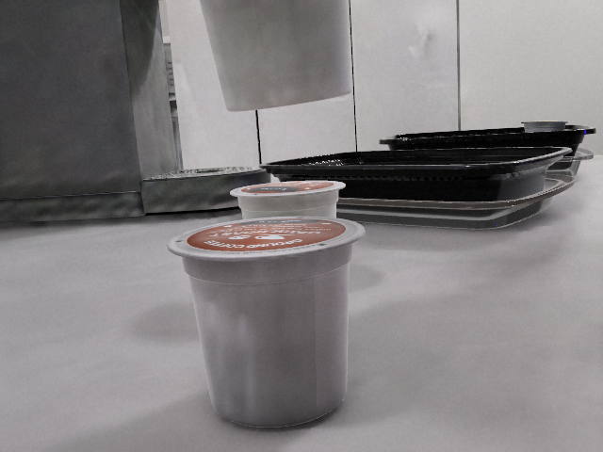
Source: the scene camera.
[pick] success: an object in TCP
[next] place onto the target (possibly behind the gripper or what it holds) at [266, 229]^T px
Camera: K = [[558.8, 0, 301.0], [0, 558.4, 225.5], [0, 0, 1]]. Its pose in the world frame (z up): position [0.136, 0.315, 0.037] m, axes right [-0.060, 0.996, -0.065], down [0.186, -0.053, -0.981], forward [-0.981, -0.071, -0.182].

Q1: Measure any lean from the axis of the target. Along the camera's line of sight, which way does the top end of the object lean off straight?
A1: Toward the camera

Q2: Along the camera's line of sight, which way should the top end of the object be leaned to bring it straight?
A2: Away from the camera

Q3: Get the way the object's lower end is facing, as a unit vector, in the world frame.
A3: [-0.09, 0.08, -0.99]

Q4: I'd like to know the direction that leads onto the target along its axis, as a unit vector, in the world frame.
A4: [0.00, 0.00, -1.00]

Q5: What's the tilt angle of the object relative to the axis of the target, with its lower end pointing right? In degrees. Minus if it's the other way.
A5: 5

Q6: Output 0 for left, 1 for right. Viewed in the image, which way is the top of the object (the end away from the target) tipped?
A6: 0

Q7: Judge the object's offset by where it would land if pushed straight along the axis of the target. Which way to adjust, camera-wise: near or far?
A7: Near.

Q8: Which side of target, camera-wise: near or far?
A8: Far.
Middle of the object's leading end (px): [289, 102]
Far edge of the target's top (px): [267, 215]
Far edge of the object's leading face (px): [287, 100]
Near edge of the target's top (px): [264, 247]
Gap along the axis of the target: 33 mm
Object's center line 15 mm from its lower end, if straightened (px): [286, 49]
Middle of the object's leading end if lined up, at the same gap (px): [256, 100]
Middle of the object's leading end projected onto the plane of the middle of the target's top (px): [297, 212]
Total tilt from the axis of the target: 7 degrees
